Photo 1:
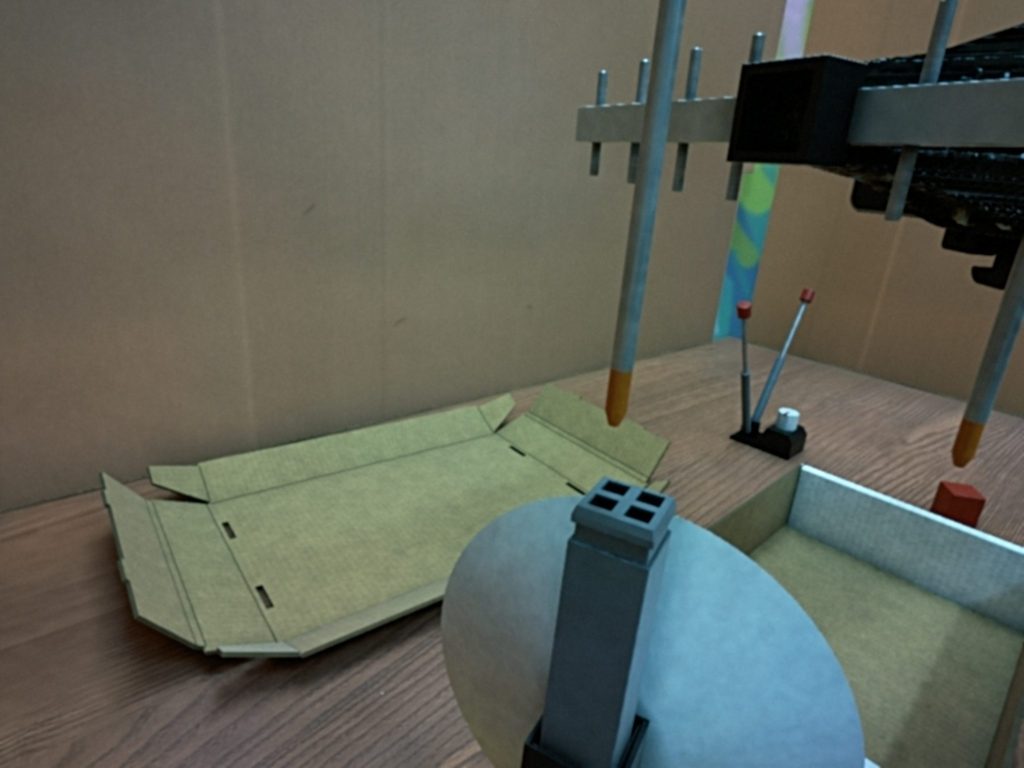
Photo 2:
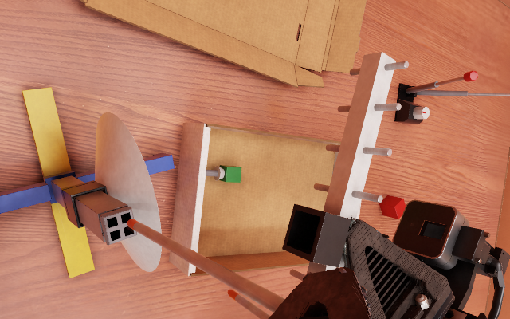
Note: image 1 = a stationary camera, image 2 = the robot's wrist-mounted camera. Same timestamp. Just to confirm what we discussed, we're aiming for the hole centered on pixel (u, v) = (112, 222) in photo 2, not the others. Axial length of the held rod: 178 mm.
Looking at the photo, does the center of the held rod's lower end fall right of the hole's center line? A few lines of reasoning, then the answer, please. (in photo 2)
Leading end at (129, 222), hole at (112, 222)
Gap along the axis ≈ 17.0 mm
Pushed straight in, it lands at (121, 216)
Its miss has a component of 9.3 px right
Scale that way ≈ 1.62 px/mm
Offset = 9.3 / 1.62 = 5.7 mm
Final answer: yes
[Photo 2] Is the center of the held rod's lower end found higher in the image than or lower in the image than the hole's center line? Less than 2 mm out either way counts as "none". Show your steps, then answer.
Leading end at (129, 222), hole at (112, 222)
Gap along the axis ≈ 17.0 mm
Pushed straight in, it lands at (121, 216)
Its miss has a component of 4.7 px up in the image
Scale that way ≈ 1.54 px/mm
Offset = 4.7 / 1.54 = 3.1 mm
Final answer: higher
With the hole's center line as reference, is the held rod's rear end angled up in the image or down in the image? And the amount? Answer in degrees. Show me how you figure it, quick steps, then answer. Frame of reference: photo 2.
Leading end at (129, 222)
50 mm back along its center line: (162, 240)
If it were straight, that would be at (159, 243)
The difference has a component of 2.4 px up in the image
At about 1.94 px/mm, that's 2.4 / 1.94 = 1.2 mm
Its rear end leans asin(1.2 / 50) = 1° that way, so its leading end points down in the image
Final answer: 1° up
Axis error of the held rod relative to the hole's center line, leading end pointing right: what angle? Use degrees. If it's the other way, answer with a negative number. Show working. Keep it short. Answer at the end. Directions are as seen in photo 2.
Leading end at (129, 222)
50 mm back along its center line: (162, 240)
If it were straight, that would be at (159, 243)
The difference has a component of 3.6 px right
At about 1.94 px/mm, that's 3.6 / 1.94 = 1.9 mm
Its rear end leans asin(1.9 / 50) = 2° that way, so its leading end points left
Final answer: -2
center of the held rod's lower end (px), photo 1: (613, 425)
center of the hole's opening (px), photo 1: (603, 502)
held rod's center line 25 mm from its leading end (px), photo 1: (628, 321)
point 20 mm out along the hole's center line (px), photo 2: (121, 229)
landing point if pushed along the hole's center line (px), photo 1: (604, 489)
